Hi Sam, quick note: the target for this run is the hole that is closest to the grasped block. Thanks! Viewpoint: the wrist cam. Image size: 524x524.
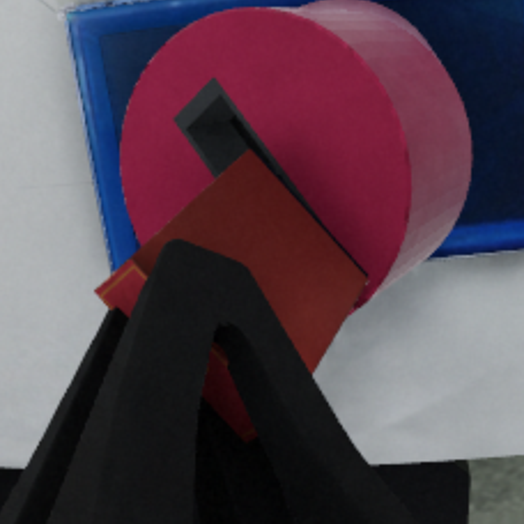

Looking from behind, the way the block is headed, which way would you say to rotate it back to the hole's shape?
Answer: Counterclockwise.

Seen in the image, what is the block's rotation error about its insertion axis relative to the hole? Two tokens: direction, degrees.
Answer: clockwise 2

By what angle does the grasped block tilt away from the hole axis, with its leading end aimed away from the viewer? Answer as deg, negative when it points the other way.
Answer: 0

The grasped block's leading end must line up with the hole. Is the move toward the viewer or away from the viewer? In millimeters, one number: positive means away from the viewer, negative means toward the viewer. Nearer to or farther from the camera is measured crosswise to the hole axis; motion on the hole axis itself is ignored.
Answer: 9

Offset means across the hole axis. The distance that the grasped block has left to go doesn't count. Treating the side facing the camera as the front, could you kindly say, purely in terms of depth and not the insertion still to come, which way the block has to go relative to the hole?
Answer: Toward the back

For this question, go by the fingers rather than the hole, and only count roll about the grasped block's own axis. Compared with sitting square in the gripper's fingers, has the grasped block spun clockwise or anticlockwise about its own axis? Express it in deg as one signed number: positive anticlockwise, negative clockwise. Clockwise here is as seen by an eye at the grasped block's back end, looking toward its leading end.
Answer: 0

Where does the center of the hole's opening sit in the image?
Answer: (250, 177)

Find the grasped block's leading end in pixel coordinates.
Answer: (294, 226)

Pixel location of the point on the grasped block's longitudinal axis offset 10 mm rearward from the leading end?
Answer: (273, 251)

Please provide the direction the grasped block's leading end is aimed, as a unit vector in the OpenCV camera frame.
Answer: [0.39, -0.42, 0.82]

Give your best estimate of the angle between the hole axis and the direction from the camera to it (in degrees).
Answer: 32

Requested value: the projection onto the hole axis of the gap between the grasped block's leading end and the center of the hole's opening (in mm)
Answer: 7

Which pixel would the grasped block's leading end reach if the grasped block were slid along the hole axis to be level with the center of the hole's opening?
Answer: (310, 218)

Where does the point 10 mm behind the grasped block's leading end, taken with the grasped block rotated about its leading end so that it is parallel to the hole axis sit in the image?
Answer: (267, 237)
